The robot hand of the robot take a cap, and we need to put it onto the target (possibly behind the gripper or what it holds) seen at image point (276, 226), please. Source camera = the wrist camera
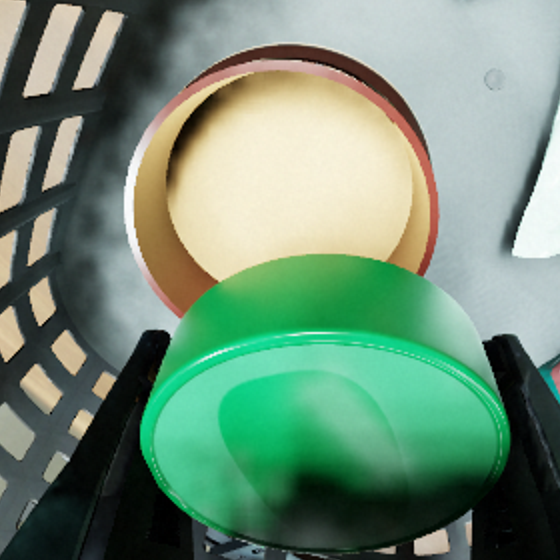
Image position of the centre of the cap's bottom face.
(325, 398)
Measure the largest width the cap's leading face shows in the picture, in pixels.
318 px
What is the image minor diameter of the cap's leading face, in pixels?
232 px
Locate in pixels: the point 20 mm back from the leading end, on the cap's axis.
(324, 477)
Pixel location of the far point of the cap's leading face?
(311, 485)
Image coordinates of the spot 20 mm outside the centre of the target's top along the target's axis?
(261, 277)
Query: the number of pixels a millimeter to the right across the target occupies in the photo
5.5
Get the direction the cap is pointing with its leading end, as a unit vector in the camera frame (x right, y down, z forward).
[0.02, -0.57, 0.82]
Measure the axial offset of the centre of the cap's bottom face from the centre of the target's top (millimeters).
6.9 mm
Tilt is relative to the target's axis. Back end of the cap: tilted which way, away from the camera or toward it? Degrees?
Away from the camera, 3°
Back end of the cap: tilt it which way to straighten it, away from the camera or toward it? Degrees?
Toward the camera, 3°
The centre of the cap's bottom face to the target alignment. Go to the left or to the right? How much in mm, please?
left, 12.9 mm
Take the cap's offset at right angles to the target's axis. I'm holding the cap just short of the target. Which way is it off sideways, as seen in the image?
Right.
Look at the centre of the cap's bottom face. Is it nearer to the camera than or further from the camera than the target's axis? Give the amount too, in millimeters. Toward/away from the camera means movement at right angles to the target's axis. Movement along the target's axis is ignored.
further, 33.6 mm
